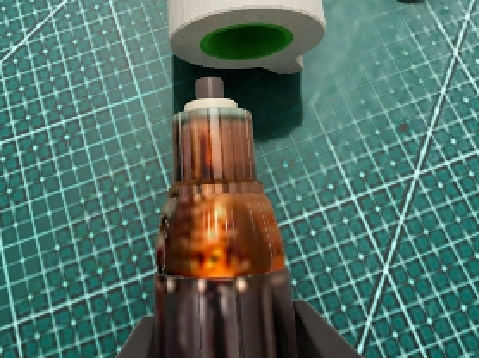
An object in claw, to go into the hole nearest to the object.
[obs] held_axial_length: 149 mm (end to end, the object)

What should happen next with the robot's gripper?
Shift the object 10 mm to the right and 1 mm away from the viewer. Then guide it straight in.
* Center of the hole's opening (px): (246, 43)
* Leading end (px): (209, 80)
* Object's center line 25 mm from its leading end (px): (215, 183)
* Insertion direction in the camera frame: [-0.04, -0.95, 0.32]
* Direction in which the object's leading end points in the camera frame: [-0.05, -0.96, 0.29]
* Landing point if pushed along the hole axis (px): (207, 44)
